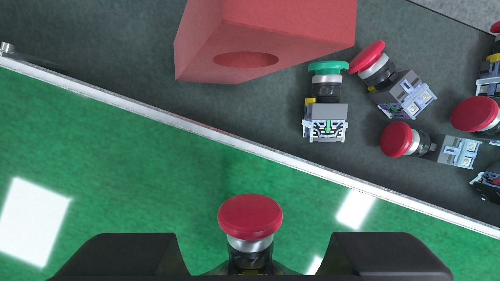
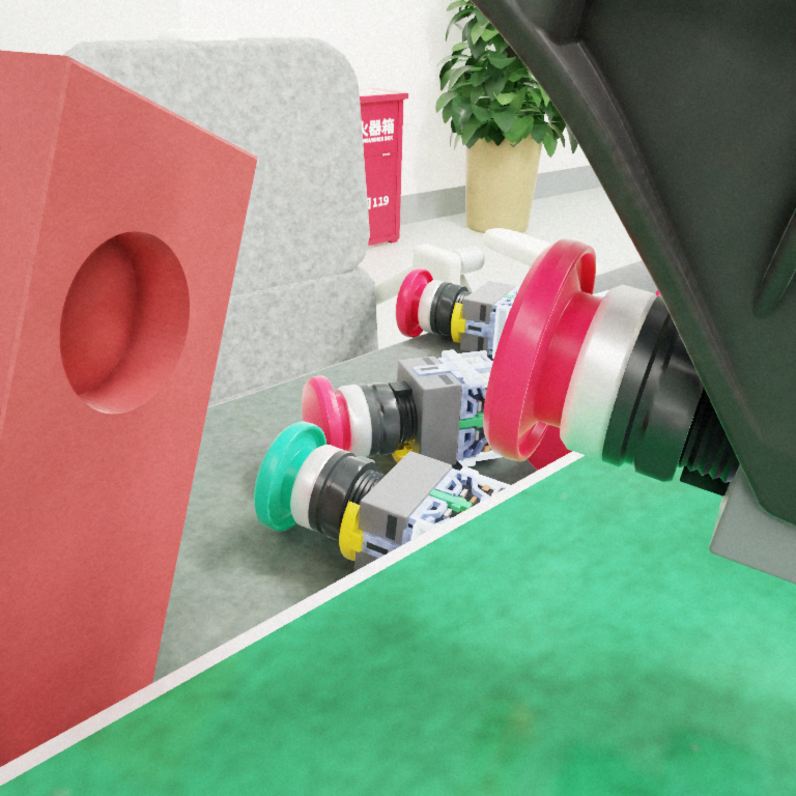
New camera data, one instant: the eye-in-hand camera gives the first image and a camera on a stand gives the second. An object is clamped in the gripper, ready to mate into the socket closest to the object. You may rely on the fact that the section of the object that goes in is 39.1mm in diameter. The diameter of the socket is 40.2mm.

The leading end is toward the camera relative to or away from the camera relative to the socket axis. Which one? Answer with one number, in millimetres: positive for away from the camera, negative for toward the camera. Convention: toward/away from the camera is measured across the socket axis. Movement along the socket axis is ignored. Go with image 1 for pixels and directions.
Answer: -13
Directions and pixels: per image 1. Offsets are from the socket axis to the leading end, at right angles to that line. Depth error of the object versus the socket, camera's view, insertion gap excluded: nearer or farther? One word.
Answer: nearer
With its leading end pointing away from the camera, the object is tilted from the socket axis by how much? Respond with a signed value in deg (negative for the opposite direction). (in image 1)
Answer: -7
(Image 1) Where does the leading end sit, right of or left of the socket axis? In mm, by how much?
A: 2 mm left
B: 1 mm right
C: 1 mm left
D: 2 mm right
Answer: D
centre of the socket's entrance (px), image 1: x=245, y=61
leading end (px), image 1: x=249, y=205
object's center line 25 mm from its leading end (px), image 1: x=250, y=241
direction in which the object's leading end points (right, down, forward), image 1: [-0.01, -0.97, -0.25]
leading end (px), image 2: x=515, y=342
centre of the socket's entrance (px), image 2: x=130, y=324
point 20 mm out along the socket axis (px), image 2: x=204, y=341
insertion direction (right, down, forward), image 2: [-0.90, -0.22, 0.38]
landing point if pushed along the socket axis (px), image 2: x=130, y=265
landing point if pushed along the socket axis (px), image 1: x=249, y=55
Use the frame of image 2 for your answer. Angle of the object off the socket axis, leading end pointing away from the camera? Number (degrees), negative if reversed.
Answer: -3
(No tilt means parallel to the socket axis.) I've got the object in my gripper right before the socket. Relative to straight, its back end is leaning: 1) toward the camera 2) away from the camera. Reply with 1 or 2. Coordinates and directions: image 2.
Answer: 2
